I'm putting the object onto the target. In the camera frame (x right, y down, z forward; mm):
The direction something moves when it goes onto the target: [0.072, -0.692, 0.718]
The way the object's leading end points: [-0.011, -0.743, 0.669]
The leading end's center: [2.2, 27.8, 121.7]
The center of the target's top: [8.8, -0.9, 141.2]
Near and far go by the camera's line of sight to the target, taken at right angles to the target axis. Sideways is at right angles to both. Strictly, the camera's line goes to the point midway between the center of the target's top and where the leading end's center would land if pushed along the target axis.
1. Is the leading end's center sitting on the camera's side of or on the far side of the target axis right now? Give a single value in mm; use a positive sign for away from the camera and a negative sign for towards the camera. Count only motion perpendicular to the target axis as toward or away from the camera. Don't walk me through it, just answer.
7
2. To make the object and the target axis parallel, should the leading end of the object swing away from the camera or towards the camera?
away
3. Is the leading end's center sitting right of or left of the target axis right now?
left
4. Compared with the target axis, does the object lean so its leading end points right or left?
left
